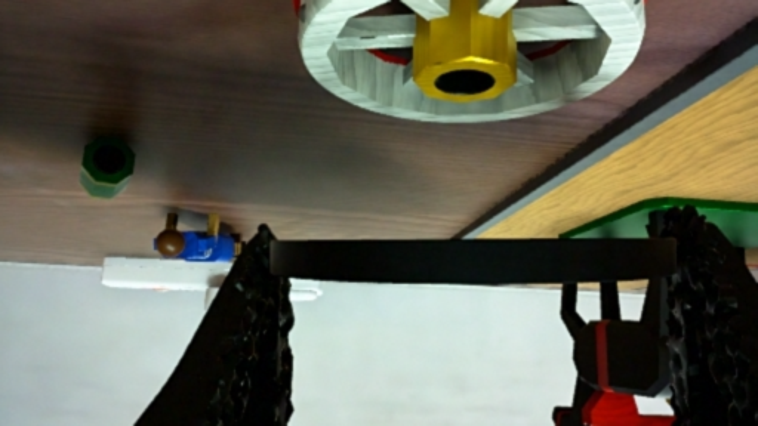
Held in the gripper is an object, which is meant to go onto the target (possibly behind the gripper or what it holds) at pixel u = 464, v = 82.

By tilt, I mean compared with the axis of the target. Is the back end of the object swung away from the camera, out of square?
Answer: Yes
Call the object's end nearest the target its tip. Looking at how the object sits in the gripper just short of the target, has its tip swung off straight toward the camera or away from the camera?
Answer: Its tip has swung 10° toward the camera.
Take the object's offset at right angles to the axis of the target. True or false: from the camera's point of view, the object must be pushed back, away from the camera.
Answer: False
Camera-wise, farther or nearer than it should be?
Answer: Farther
